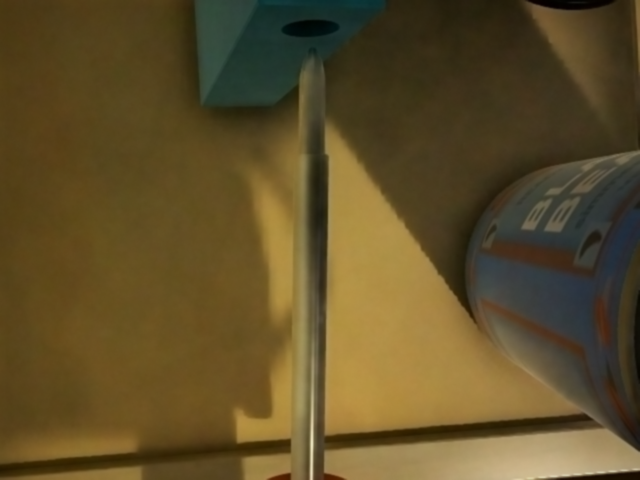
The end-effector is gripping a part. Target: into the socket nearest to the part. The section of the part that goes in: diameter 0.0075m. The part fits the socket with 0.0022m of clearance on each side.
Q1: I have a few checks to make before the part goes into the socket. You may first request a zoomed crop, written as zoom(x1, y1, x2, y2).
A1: zoom(200, 10, 440, 250)
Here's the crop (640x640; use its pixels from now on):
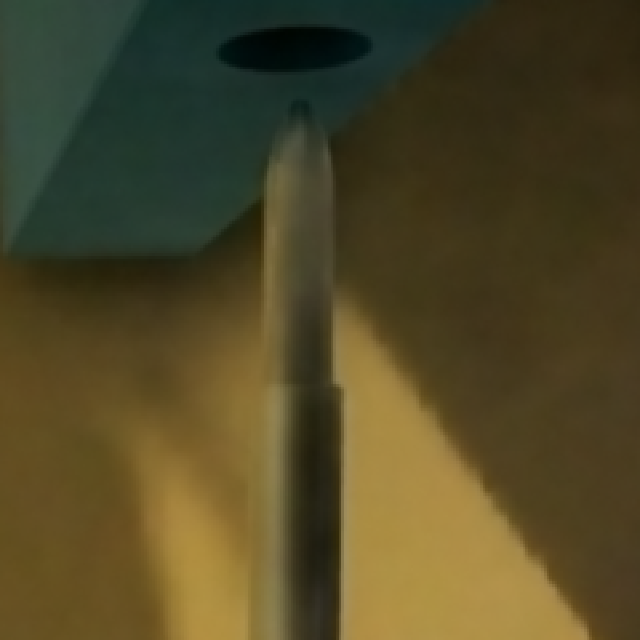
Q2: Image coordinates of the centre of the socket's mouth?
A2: [294, 50]
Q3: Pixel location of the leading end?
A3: [300, 101]
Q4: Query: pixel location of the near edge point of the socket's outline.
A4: [293, 26]
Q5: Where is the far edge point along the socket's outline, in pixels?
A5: [295, 71]
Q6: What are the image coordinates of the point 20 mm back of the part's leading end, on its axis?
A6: [297, 359]
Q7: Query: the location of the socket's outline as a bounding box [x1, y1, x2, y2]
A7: [216, 26, 372, 72]
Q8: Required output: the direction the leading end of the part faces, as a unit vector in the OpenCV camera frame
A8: [0.01, -0.99, -0.11]
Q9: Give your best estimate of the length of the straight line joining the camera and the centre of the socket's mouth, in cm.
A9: 13.7 cm
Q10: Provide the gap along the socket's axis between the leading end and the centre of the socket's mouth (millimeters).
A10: 2.7
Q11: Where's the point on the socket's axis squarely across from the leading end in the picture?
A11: [296, 85]
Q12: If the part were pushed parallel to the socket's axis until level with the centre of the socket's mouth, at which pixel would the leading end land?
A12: [298, 66]
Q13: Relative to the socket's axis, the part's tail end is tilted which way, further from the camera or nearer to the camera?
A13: Further
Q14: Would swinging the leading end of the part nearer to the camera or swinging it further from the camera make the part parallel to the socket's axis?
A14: Further
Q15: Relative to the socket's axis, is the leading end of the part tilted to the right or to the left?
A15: Right
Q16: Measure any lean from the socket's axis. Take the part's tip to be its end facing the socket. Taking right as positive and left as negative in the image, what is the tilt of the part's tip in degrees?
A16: 3.9°
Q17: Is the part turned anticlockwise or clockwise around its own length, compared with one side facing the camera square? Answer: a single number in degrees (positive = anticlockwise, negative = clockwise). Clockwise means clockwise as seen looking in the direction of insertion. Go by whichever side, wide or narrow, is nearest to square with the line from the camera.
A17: -16.1
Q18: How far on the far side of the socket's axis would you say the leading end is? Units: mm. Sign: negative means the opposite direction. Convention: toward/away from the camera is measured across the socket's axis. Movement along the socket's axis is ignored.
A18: +4.5
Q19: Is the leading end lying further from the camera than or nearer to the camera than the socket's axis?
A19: Further
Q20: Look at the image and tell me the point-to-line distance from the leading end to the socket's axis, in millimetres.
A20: 4.5
